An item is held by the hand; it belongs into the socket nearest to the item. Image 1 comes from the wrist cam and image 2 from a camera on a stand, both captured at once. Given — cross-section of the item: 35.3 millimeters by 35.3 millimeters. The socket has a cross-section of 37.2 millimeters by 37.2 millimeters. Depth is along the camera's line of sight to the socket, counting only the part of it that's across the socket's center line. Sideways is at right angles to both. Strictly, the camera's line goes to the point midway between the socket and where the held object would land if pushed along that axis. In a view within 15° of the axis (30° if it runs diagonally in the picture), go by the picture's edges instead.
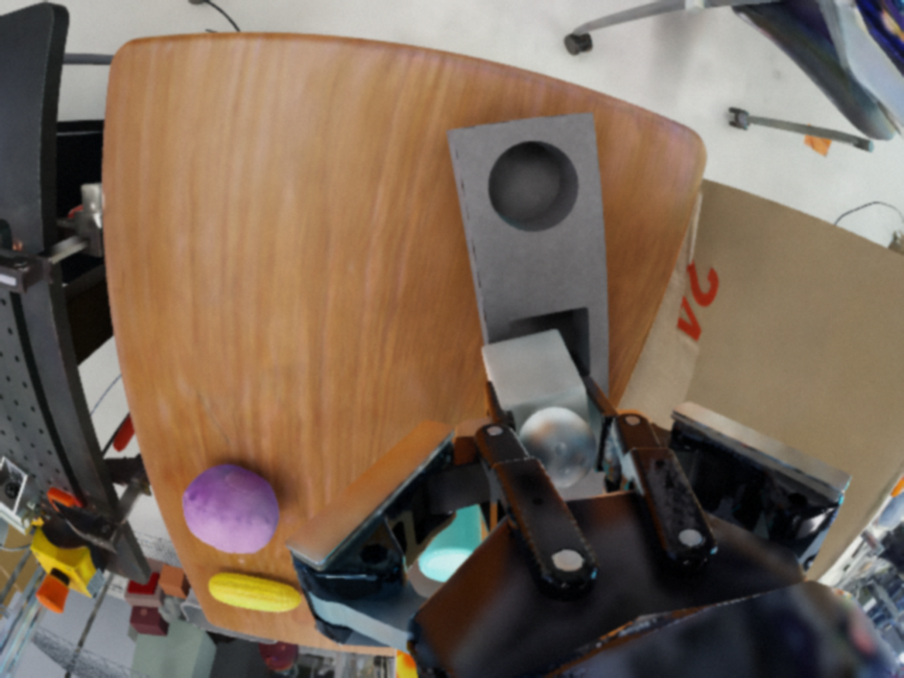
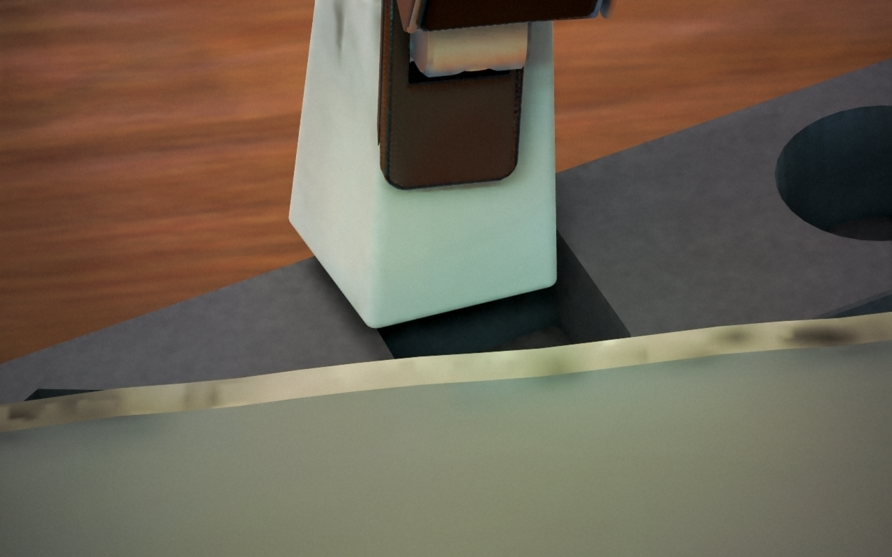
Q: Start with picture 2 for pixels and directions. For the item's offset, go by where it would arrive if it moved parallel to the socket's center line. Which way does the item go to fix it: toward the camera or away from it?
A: Toward the camera, 11.2 mm.
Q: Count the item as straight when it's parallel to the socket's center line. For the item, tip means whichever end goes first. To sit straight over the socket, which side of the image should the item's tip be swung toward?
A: Right
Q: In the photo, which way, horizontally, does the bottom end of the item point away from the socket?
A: Left
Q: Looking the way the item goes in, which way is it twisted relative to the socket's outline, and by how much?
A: Counterclockwise, 3°
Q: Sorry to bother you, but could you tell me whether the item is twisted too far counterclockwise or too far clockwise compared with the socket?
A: Counterclockwise
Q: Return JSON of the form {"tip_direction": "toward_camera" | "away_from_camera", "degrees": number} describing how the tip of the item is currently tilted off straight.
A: {"tip_direction": "toward_camera", "degrees": 5}
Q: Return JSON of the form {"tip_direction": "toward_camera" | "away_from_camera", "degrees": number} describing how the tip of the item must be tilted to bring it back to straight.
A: {"tip_direction": "away_from_camera", "degrees": 5}
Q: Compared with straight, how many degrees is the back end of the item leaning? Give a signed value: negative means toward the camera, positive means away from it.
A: +5°
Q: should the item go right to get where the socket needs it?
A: yes
